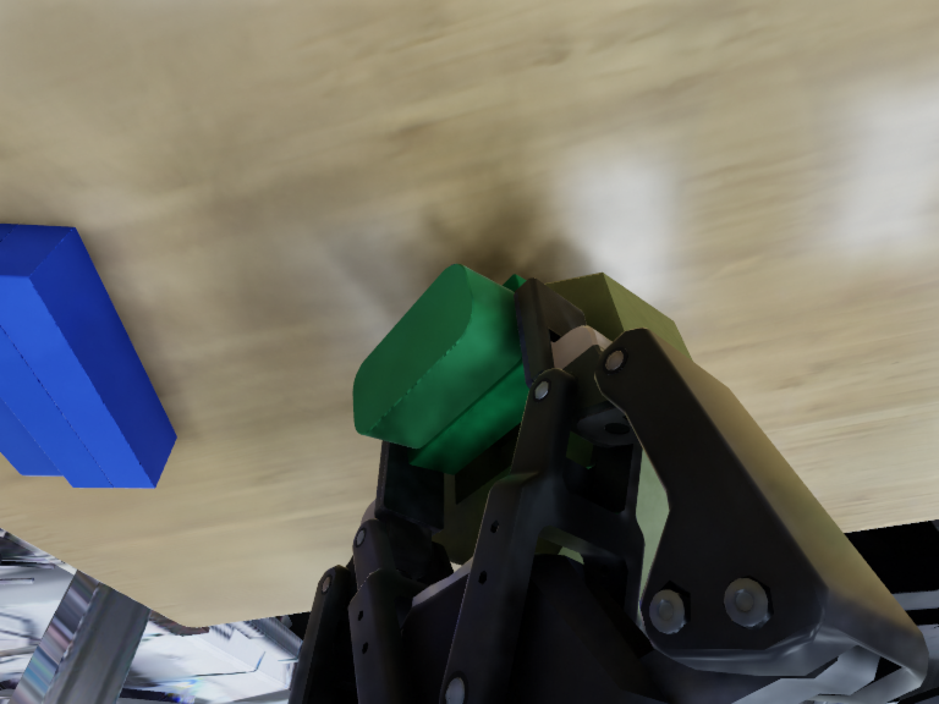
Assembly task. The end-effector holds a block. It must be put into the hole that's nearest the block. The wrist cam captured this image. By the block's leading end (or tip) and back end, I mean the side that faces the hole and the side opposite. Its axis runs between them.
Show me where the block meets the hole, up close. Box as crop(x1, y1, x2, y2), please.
crop(280, 200, 710, 630)
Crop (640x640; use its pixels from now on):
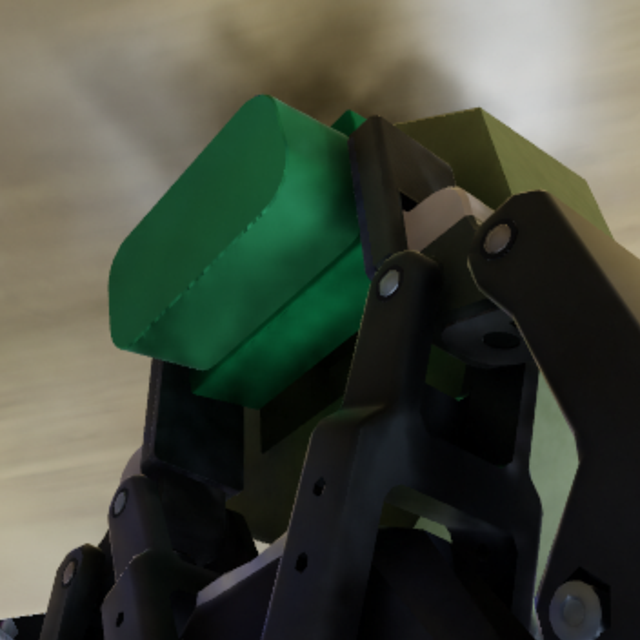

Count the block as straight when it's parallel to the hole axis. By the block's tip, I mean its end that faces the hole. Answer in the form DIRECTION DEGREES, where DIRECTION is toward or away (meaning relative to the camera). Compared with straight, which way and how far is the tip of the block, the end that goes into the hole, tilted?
away 8

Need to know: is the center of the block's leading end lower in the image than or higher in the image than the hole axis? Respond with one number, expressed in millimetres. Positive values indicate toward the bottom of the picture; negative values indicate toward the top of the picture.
-7.4

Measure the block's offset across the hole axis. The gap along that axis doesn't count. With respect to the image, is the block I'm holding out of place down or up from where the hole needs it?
up

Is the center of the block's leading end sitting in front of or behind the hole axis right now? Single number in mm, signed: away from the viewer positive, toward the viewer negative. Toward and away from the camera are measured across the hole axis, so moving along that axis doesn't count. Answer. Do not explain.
4.1

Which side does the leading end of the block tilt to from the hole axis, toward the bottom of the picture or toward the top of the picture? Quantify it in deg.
up, 4°
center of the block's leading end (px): (331, 281)
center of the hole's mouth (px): (345, 324)
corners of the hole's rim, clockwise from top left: (258, 339), (435, 185), (467, 304), (261, 455)
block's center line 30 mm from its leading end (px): (223, 240)
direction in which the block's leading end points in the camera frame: [0.76, 0.31, 0.56]
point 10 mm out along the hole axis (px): (310, 308)
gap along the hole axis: 5.5 mm
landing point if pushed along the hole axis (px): (350, 290)
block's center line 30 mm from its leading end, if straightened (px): (220, 226)
